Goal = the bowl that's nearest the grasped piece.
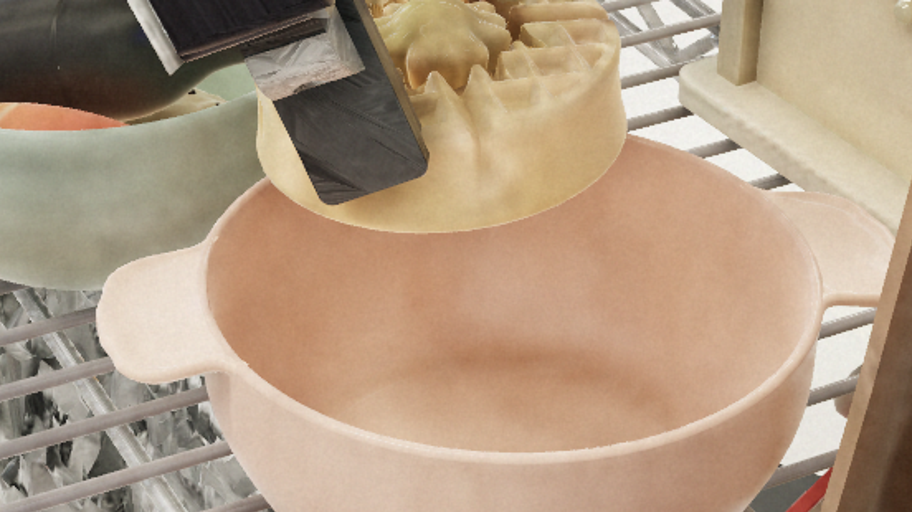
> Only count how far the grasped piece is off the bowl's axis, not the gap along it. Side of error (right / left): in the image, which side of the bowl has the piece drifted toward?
Left

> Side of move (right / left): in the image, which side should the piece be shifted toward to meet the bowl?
Right

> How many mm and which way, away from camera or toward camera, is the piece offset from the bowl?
28.1 mm away from the camera.

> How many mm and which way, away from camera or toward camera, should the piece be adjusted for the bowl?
28.1 mm toward the camera.

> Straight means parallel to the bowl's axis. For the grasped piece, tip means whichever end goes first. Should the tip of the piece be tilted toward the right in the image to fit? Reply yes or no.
no

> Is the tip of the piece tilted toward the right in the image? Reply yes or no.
yes
